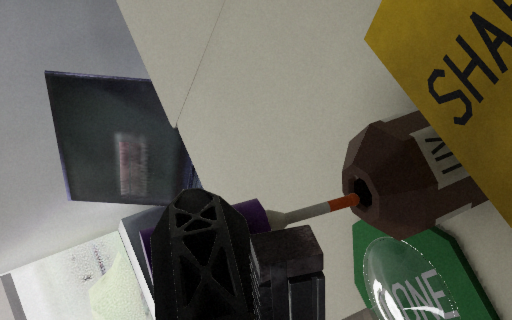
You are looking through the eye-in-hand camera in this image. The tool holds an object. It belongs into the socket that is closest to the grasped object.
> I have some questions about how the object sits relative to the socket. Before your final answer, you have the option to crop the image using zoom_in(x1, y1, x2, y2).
zoom_in(210, 120, 390, 300)
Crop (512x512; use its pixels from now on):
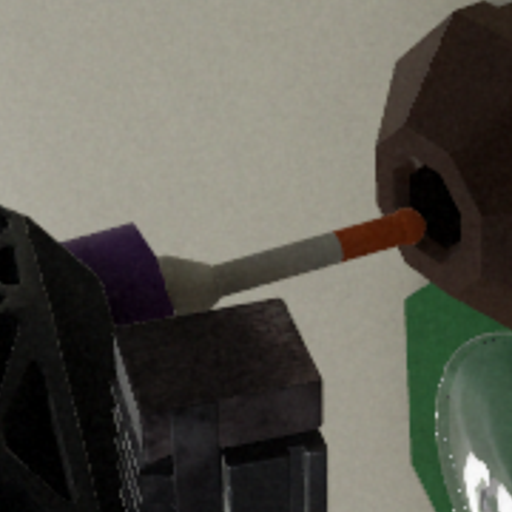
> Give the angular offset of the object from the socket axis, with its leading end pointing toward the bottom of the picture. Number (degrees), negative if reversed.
6
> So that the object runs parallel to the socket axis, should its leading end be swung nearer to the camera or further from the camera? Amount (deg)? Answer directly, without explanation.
further, 8°
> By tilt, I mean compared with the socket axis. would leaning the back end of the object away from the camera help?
no
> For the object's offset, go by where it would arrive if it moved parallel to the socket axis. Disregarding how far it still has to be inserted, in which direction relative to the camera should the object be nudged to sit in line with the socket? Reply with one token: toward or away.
away
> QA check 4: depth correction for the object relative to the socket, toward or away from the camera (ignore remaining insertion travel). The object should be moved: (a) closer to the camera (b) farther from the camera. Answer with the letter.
b
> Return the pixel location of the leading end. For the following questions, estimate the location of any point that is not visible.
[423, 222]
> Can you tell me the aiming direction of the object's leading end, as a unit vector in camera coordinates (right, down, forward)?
[0.94, -0.24, 0.25]
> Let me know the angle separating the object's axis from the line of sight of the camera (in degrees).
67°
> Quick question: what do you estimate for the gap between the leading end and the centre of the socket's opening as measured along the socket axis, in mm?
7.5 mm
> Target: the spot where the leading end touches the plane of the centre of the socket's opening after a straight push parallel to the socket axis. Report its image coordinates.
[471, 201]
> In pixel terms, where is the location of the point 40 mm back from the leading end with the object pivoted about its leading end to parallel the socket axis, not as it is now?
[144, 340]
